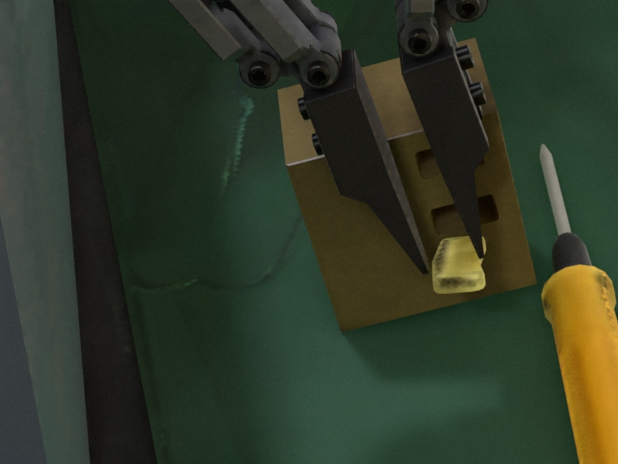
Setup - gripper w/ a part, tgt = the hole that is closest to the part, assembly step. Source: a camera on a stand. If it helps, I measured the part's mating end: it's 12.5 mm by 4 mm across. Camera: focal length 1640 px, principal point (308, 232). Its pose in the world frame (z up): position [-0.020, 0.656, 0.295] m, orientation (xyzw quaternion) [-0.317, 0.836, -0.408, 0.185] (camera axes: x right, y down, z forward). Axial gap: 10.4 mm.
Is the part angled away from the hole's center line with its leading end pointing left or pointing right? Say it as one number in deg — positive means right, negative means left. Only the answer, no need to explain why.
7
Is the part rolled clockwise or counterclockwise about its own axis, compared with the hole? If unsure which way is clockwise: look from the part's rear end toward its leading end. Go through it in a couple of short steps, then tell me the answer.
Across its leading end, its midline runs from (443, 245) to (483, 241)
Matched to the hole, that would run from (443, 246) to (482, 239)
So it's rolled about 6° clockwise
=> clockwise
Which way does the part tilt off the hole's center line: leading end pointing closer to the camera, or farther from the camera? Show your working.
Leading end at (463, 243)
30 mm back along its center line: (455, 279)
If it were straight, that would be at (481, 316)
The difference has a component of 36.1 px closer to the camera
At about 3.16 px/mm, that's 36.1 / 3.16 = 11.4 mm
Its rear end leans asin(11.4 / 30) = 22° that way, so its leading end points farther from the camera
=> farther
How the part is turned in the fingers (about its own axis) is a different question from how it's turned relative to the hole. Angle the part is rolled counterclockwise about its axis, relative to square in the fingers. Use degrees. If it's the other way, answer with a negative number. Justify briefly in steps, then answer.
Across its leading end, its midline runs from (443, 245) to (483, 241)
Square in the fingers, that would run from (443, 248) to (482, 237)
So it's rolled about 11° clockwise
=> -11
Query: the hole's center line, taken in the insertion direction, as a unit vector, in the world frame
[0.73, -0.68, 0.00]
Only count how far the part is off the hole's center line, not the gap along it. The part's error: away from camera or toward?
Away from the camera.
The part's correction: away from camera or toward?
Toward the camera.
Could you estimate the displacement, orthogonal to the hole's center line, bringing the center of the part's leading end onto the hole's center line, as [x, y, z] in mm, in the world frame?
[-1.4, -1.5, 1.3]
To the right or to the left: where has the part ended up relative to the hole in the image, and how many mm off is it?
To the left, 2.2 mm
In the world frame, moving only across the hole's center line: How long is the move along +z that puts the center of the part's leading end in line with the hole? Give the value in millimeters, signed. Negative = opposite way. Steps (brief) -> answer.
Move right ≈ 2.2 mm, along [-0.67, -0.72, 0.20]
Move farther from the camera ≈ -0.9 mm, along [-0.14, -0.15, -0.98]
z: 2.2 × 0.2 + -0.9 × -0.98 = 1.3 mm
=> 1.3
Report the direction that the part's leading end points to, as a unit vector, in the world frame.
[0.54, -0.77, -0.35]
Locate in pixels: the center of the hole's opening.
(464, 214)
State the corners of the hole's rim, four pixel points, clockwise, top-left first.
(428, 209), (493, 193), (500, 219), (436, 236)
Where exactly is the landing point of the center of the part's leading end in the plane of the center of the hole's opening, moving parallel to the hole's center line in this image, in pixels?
(457, 219)
